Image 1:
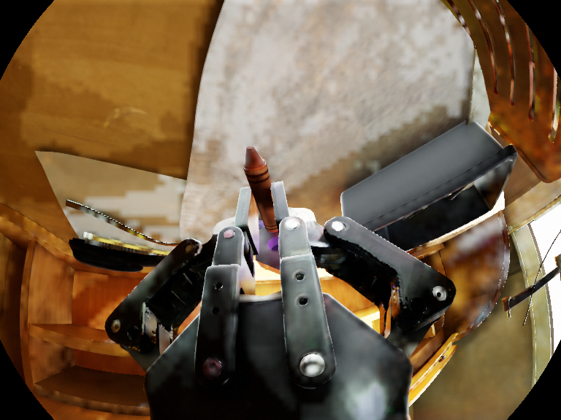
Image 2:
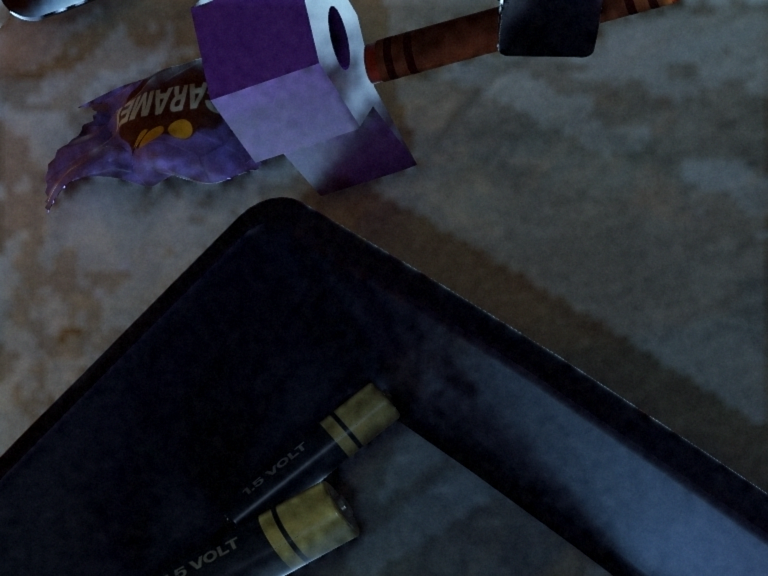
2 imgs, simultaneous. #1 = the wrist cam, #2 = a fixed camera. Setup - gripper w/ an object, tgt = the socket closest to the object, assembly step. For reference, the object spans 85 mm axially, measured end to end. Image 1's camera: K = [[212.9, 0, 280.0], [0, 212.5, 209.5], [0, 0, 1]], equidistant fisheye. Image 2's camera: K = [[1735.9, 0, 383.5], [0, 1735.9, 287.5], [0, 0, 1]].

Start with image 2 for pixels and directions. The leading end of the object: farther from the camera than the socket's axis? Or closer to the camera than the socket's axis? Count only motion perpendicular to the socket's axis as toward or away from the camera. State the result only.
farther
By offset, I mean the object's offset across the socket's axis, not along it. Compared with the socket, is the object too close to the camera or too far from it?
Too far
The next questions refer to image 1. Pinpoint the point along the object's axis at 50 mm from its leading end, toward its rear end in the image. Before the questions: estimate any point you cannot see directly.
[262, 190]
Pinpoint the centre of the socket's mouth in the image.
[278, 243]
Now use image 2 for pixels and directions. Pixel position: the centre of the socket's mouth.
[339, 37]
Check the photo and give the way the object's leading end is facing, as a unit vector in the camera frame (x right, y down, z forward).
[-0.95, 0.23, 0.23]
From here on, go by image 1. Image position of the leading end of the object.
[273, 228]
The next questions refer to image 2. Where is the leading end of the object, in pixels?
[367, 64]
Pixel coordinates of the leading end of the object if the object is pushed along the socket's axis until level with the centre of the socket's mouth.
[360, 67]
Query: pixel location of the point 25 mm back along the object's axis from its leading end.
[469, 36]
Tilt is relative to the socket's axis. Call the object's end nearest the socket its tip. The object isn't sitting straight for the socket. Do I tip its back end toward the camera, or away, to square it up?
Toward
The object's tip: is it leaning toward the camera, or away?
toward
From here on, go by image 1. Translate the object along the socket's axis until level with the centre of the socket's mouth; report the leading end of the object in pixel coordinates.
[274, 229]
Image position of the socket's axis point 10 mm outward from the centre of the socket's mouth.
[277, 239]
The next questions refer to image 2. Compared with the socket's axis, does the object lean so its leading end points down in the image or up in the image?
up
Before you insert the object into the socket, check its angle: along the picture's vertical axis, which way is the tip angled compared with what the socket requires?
Up
